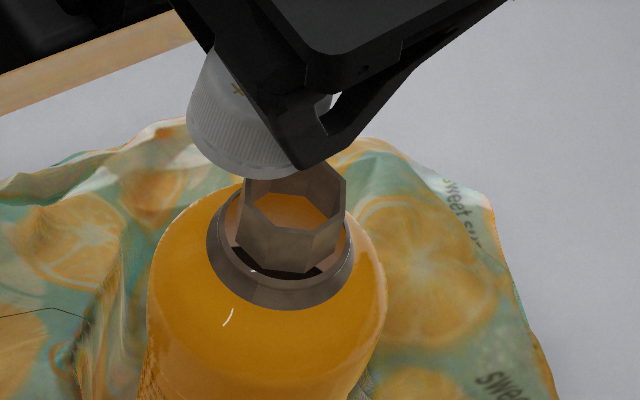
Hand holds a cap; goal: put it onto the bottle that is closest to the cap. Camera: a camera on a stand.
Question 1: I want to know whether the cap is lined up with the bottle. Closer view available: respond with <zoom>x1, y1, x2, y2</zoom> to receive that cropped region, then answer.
<zoom>60, 0, 430, 370</zoom>
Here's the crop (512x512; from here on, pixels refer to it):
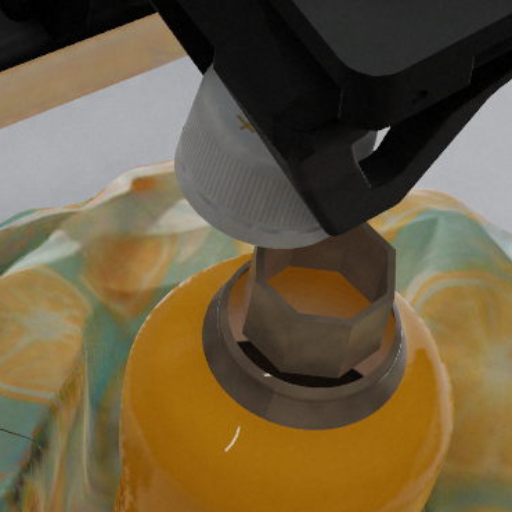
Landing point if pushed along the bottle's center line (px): (251, 233)
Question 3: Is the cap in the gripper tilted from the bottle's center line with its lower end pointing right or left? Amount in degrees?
4.3 deg left
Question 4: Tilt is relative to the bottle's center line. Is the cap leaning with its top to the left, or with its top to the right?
Top to the right
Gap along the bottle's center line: 16.0 mm
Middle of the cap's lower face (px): (264, 178)
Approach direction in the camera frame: [-0.16, 0.57, 0.80]
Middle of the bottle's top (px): (326, 265)
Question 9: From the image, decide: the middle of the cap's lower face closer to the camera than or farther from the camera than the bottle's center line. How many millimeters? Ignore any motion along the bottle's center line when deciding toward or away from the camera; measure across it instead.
2.5 mm farther
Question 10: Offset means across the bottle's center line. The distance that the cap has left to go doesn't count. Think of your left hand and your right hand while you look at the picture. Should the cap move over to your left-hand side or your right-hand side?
It should move over to the right-hand side.
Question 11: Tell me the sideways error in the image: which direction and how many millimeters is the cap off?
Left, 13.7 mm
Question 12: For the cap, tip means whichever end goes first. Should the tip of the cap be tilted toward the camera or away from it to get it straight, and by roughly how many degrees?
Away from the camera, 5.6°
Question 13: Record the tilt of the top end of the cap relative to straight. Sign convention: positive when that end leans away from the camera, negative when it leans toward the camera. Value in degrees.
5.6°
